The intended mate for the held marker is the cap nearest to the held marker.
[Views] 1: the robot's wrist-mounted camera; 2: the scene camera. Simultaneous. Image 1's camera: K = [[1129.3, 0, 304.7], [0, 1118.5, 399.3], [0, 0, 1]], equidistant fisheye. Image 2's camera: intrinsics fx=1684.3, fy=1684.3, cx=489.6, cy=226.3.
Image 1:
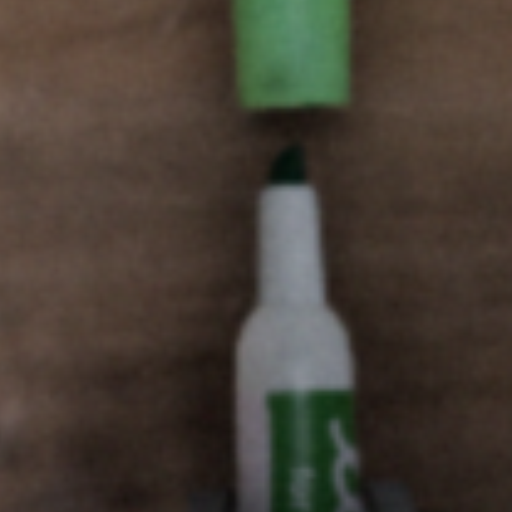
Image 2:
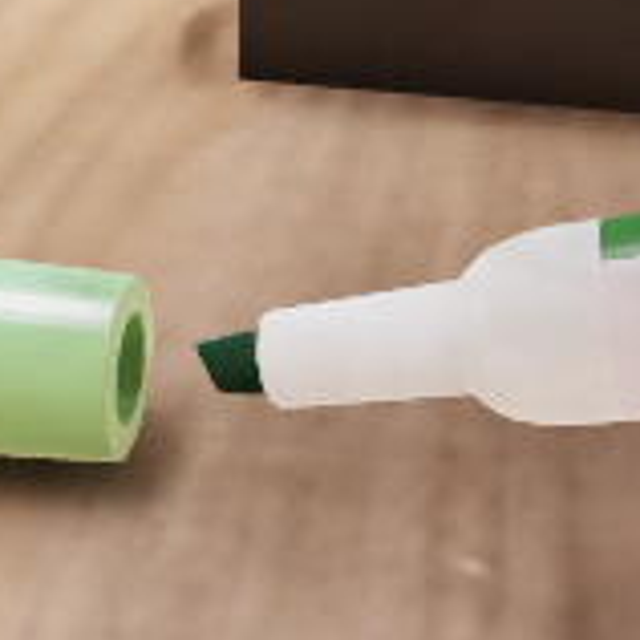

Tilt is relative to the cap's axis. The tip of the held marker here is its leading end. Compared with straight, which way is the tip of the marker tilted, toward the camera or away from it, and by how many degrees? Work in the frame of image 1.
Away from the camera, 14°
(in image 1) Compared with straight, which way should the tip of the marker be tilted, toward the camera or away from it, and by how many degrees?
Toward the camera, 14°
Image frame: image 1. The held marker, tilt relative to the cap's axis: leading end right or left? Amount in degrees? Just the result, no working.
0°
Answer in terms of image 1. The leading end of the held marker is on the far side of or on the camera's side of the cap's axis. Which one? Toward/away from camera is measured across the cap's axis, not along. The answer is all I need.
camera's side
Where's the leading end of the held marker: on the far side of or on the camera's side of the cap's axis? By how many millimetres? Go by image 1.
1.9 mm to the camera's side
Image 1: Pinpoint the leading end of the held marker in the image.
[291, 144]
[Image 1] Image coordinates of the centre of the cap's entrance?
[294, 105]
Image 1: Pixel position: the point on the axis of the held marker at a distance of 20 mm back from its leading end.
[296, 283]
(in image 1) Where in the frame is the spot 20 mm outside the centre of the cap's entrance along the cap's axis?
[299, 243]
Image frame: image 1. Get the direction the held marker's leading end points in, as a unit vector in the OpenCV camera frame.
[-0.04, -1.00, 0.00]
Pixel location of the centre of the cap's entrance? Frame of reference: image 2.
[130, 368]
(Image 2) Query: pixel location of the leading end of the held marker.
[194, 359]
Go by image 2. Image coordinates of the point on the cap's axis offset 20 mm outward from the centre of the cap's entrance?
[367, 390]
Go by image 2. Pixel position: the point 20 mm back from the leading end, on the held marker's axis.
[429, 331]
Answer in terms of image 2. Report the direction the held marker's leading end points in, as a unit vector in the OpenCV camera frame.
[-0.98, 0.13, 0.14]
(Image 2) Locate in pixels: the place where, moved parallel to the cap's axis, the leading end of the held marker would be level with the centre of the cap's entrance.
[127, 353]
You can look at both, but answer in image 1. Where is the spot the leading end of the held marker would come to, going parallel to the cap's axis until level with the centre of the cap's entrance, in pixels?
[290, 105]
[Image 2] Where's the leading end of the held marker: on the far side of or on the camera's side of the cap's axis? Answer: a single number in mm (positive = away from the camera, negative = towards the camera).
-1.6
